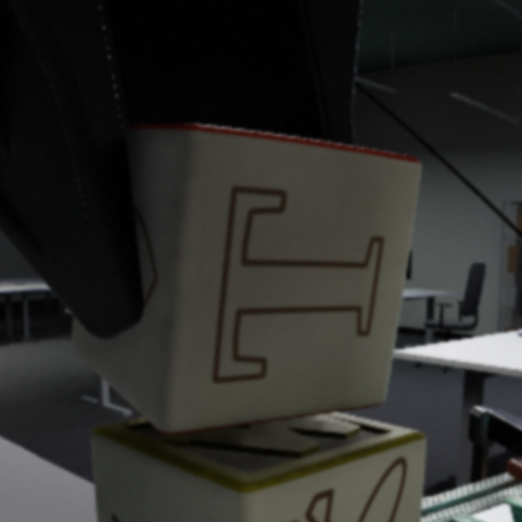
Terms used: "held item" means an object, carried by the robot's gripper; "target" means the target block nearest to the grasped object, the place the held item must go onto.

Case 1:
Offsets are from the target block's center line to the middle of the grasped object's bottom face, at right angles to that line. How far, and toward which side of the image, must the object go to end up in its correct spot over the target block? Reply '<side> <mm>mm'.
right 4.5mm

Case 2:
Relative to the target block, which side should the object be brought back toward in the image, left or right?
Right

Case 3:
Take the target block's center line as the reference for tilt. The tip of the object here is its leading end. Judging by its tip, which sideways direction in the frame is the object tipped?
Left

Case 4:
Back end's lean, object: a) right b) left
a

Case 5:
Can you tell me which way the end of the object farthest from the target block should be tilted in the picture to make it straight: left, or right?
Left

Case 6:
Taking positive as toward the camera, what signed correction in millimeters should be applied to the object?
+5.9 mm

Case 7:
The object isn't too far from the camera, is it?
Yes, it is.

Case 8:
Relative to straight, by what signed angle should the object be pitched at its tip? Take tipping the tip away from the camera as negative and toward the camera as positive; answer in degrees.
+8°

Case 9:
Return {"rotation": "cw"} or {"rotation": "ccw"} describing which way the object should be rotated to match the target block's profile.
{"rotation": "ccw"}
